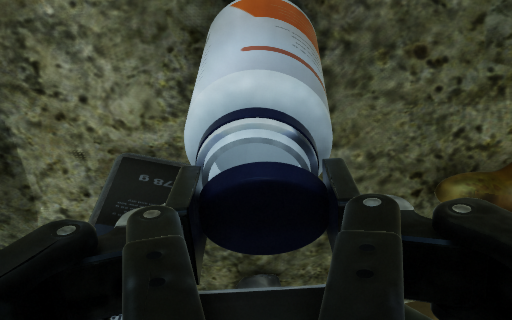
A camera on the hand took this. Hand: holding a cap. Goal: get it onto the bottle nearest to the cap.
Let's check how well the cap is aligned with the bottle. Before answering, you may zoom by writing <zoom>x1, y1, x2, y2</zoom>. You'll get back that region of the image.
<zoom>180, 60, 390, 270</zoom>
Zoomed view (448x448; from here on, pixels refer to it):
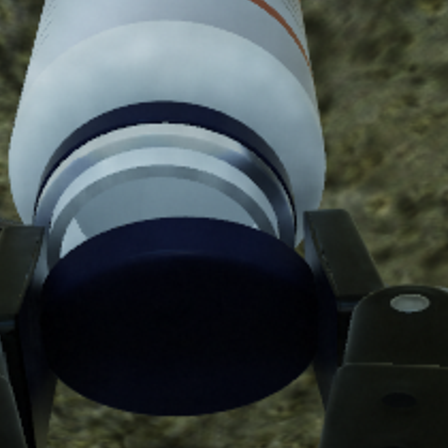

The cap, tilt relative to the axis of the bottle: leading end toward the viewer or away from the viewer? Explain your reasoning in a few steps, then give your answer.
If it were straight, the cap would be seen about 40° from end-on
It's seen about 54° from end-on
Its tail end leans 54 - 40 = 14° away from the viewer, so its leading end points toward the viewer
Answer: Toward

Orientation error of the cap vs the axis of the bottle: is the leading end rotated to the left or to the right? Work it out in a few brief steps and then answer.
Leading end at [179, 306]
10 mm back along its center line: [181, 367]
If it were straight, that would be at [178, 355]
The difference has a component of 3.8 px to the right
At about 7.59 px/mm, that's 3.8 / 7.59 = 0.5 mm
Its tail end leans asin(0.5 / 10) = 3° that way, so its leading end points to the left
Answer: Left

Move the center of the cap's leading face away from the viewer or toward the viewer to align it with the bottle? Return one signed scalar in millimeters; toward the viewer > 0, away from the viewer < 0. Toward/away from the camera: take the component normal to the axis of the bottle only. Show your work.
Leading end at [179, 306], bottle at [163, 262]
Gap along the axis ≈ 6.1 mm
Pushed straight on, it lands at [179, 278]
Its miss has a component of 15.3 px away from the viewer
Scale that way ≈ 5.55 px/mm
Offset = 15.3 / 5.55 = 2.8 mm
Answer: 2.8
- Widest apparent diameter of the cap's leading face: 280 px
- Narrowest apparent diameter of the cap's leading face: 165 px
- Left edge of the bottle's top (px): [45, 259]
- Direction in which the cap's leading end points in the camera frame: [-0.02, -0.76, 0.65]
